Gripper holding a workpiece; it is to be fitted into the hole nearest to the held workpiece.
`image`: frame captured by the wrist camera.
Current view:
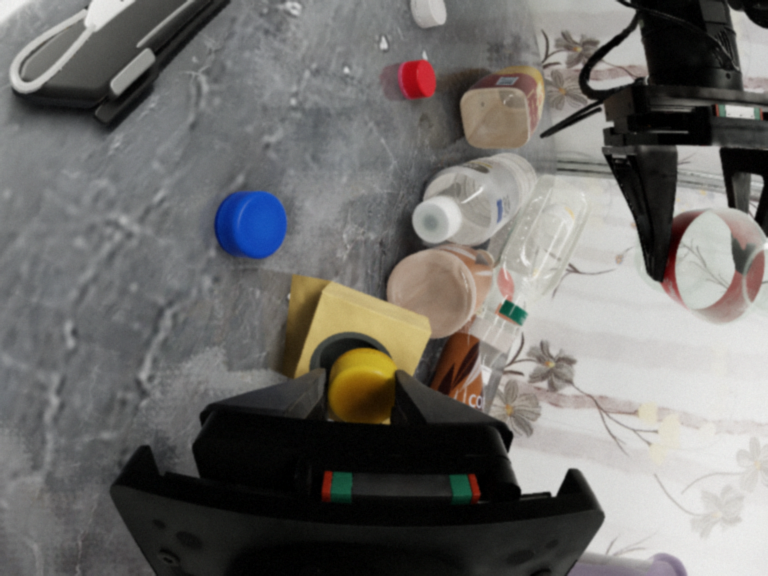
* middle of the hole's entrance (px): (351, 373)
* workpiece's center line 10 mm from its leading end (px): (364, 390)
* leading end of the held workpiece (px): (364, 378)
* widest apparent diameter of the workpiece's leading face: 69 px
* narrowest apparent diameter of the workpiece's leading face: 58 px
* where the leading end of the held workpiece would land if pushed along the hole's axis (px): (365, 375)
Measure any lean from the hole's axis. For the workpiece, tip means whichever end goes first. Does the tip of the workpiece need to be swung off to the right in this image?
Yes.
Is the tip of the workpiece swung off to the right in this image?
No.
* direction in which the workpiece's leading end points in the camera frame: [-0.03, -0.32, 0.95]
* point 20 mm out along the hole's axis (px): (345, 393)
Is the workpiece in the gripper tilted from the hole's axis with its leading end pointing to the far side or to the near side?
near side
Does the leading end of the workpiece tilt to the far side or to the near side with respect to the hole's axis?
near side
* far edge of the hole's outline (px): (343, 404)
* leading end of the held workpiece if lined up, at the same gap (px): (350, 375)
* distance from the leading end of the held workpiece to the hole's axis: 6.1 mm
